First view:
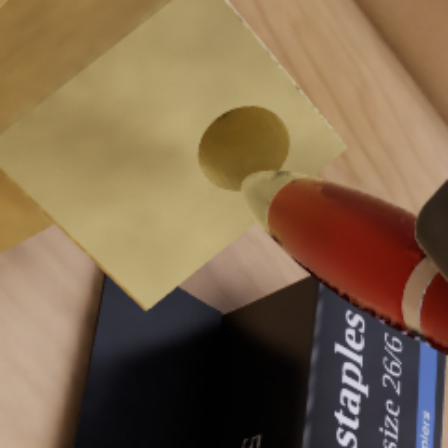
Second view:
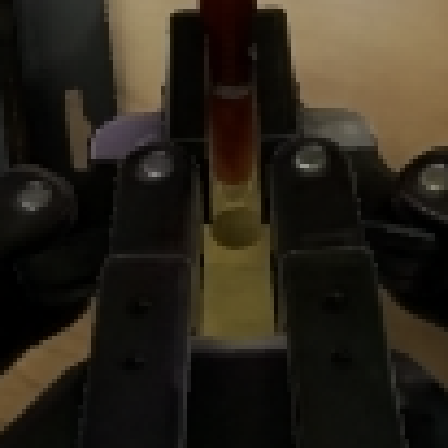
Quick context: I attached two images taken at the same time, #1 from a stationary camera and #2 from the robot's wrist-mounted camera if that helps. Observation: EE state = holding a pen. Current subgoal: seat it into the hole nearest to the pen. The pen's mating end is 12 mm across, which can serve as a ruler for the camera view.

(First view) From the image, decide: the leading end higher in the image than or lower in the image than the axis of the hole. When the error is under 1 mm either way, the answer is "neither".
Lower
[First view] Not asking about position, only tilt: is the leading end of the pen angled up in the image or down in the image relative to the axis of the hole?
Down
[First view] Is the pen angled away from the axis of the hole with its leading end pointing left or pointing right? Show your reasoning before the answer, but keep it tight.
Leading end at [252, 186]
50 mm back along its center line: [434, 288]
If it were straight, that would be at [374, 373]
The difference has a component of 69.7 px right
At about 8.44 px/mm, that's 69.7 / 8.44 = 8.3 mm
Its tail end leans asin(8.3 / 50) = 10° that way, so its leading end points left
=> Left
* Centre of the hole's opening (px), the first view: [244, 148]
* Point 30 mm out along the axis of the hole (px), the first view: [307, 243]
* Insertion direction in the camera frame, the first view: [-0.44, -0.38, 0.82]
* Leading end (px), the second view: [235, 198]
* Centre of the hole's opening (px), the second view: [237, 227]
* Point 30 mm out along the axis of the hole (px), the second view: [232, 144]
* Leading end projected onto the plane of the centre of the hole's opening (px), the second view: [236, 221]
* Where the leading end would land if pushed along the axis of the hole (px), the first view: [236, 160]
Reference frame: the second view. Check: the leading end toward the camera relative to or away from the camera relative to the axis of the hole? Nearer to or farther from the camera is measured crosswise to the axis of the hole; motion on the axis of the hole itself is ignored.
Away
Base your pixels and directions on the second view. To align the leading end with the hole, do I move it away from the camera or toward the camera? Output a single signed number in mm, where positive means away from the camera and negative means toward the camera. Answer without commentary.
-2.0
